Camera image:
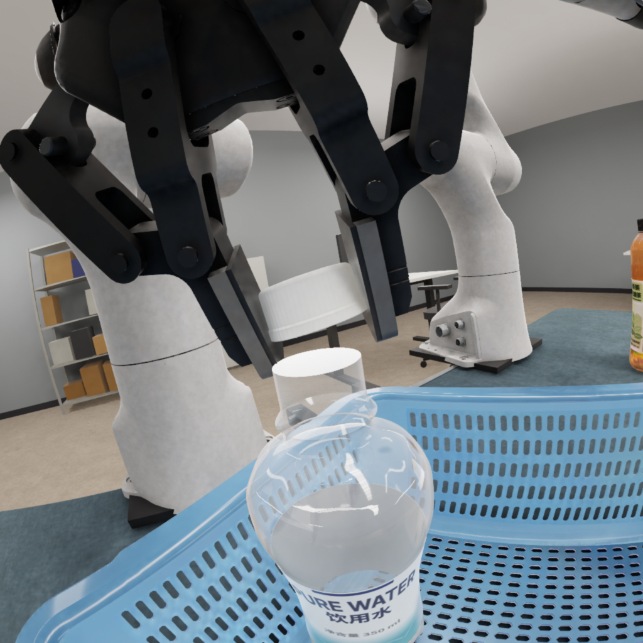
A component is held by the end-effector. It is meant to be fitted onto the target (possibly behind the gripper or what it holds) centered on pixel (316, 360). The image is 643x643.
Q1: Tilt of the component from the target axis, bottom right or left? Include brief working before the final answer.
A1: Bottom at x=319, y=324
10 mm back along its center line: x=308, y=292
If it were straight, that would be at x=313, y=291
The difference has a component of 5.4 px left
At about 3.36 px/mm, that's 5.4 / 3.36 = 1.6 mm
Its back end leans asin(1.6 / 10) = 9° that way, so its bottom points right
So: Right

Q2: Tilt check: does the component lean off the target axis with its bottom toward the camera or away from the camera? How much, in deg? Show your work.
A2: If it were straight, the component would be seen about 80° from end-on
It's seen about 84° from end-on
Its back end leans 84 - 80 = 4° away from the camera, so its bottom points toward the camera
So: 4° toward

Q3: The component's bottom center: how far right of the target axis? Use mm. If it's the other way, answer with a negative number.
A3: 2.6

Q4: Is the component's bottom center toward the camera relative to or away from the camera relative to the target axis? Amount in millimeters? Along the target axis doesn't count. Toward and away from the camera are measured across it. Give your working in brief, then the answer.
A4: Bottom at x=319, y=324, target at x=316, y=360
Gap along the axis ≈ 8.2 mm
Pushed straight on, it lands at x=323, y=350
Its miss has a component of 9.1 px away from the camera
Scale that way ≈ 0.89 px/mm
Offset = 9.1 / 0.89 = 10.2 mm
So: 10.2 mm away

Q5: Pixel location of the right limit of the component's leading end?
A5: x=366, y=307

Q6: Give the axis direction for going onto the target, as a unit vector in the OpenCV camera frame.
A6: [0.16, 0.97, 0.16]

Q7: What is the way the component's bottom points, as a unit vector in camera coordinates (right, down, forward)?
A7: [0.32, 0.94, 0.10]

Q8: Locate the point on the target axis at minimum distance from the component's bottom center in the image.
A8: x=311, y=331
